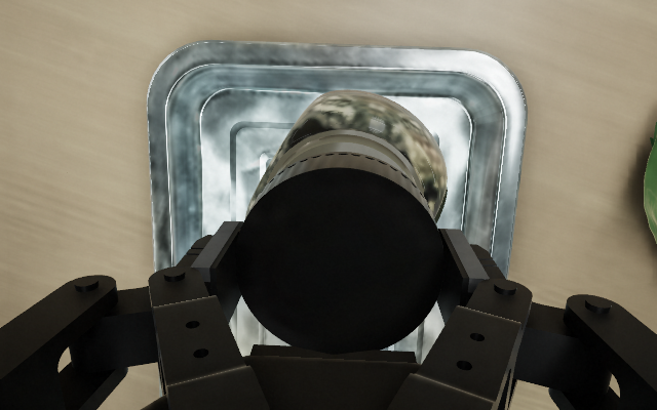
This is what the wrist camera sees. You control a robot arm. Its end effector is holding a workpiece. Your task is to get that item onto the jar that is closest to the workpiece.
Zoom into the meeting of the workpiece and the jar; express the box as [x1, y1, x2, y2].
[210, 60, 560, 410]
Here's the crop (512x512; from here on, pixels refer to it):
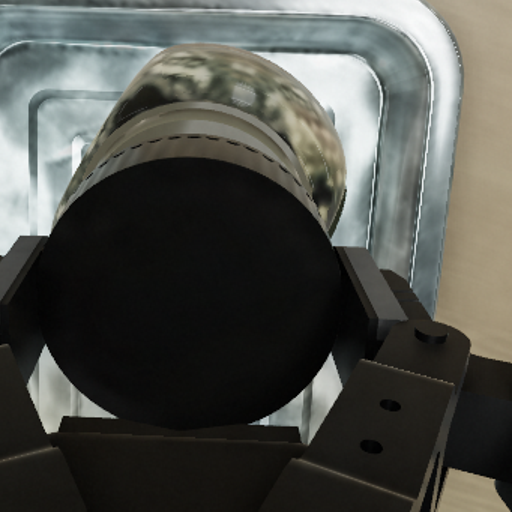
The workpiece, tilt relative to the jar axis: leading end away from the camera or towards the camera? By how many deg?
7 degrees towards
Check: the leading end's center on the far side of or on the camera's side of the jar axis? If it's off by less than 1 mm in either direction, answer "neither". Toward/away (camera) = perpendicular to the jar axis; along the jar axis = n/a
Far side
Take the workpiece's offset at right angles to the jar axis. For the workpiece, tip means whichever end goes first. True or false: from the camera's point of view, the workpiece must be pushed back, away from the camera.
False
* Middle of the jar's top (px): x=192, y=234
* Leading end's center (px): x=190, y=268
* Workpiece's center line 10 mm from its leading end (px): x=189, y=286
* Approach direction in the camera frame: [0.05, -0.21, 0.98]
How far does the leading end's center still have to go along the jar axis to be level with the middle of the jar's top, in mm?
Can't tell exactly from nearly end-on: probably 1 to 19 mm. A side view would settle it.
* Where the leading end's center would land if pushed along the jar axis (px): x=191, y=256
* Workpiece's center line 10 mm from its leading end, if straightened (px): x=189, y=281
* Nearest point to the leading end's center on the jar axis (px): x=191, y=244
